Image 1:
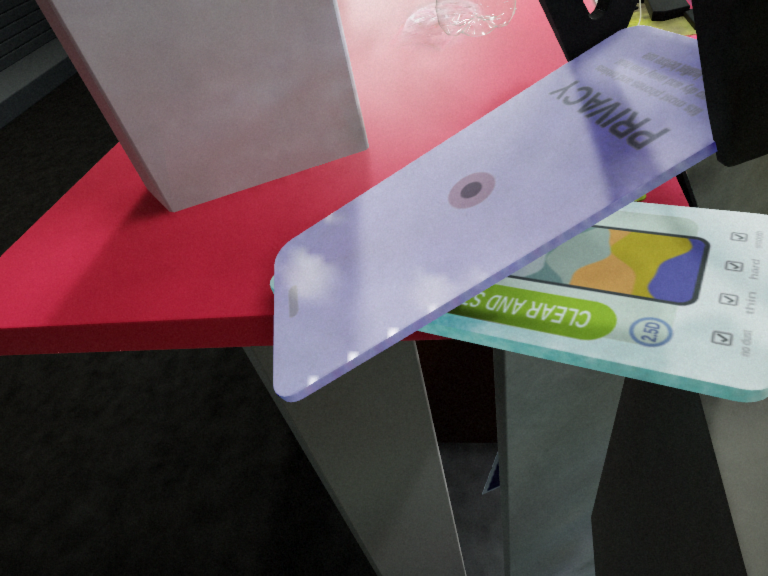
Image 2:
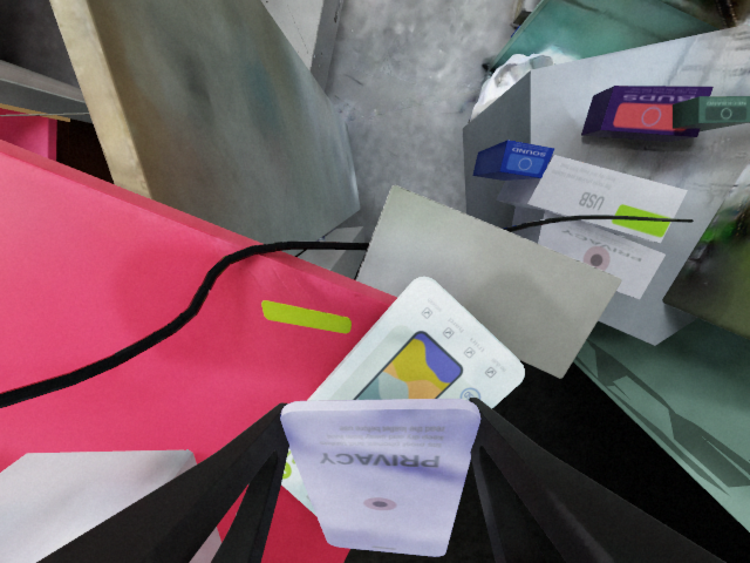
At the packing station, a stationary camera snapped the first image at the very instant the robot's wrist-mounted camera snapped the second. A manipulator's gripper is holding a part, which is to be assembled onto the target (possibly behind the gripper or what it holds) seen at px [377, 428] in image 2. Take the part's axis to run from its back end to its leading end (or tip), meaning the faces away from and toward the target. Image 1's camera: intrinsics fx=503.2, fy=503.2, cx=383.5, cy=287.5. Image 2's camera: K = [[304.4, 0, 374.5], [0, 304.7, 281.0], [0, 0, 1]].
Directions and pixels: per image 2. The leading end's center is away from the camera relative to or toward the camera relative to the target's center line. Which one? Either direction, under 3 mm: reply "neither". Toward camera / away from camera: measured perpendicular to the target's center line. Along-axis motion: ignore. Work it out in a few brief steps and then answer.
Image 2: leading end at (381, 494), target at (377, 428)
Image 1: leading end at (476, 199), target at (508, 253)
Let g be the gap along the axis, d the offset away from image 2's camera, and s the offset to the right in image 2
s ≈ 3.4 mm
In image 2 it looks 26.7 mm out along the axis: 0.68 g + 0.73 d - 0.01 s = 26.7
In image 1 it looks 16.2 mm out along the axis: 0.76 g - 0.23 d - 0.61 s = 16.2
Solving: g = 27.4 mm, d = 11.1 mm
Answer: Away
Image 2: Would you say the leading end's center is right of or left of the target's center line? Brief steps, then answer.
Leading end at (381, 494), target at (377, 428)
Gap along the axis ≈ 27.5 mm
Pushed straight on, it lands at (383, 445)
Its miss has a component of 6.5 px right
Scale that way ≈ 1.88 px/mm
Offset = 6.5 / 1.88 = 3.5 mm
Answer: Right
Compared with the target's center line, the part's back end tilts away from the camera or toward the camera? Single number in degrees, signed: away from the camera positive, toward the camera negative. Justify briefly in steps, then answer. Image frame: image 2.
Leading end at (381, 494)
10 mm back along its center line: (380, 521)
If it were straight, that would be at (380, 517)
The difference has a component of 5.5 px away from the camera
At about 1.71 px/mm, that's 5.5 / 1.71 = 3.2 mm
Its back end leans asin(3.2 / 10) = 19° that way, so its leading end points toward the camera
Answer: 19
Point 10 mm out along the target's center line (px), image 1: (508, 230)
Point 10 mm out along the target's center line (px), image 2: (376, 443)
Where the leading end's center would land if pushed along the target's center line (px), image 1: (481, 267)
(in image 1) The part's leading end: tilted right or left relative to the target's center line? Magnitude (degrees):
Right, 18 deg
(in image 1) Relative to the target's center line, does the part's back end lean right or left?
Left
